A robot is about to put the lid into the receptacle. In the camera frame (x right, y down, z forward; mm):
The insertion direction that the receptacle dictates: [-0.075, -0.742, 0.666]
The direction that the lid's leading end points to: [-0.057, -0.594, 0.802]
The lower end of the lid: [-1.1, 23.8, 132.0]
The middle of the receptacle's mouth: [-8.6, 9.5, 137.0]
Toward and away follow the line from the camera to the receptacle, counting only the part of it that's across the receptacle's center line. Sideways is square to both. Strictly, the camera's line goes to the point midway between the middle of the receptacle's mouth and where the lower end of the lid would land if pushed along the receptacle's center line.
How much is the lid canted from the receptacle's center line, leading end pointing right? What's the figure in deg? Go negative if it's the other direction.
1

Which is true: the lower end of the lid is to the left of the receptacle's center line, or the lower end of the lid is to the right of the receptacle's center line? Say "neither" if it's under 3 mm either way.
Right

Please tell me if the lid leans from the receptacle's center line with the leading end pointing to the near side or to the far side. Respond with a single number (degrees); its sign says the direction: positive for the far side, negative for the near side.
12

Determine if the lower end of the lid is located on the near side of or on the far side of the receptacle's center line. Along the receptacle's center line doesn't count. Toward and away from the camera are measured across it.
Far side
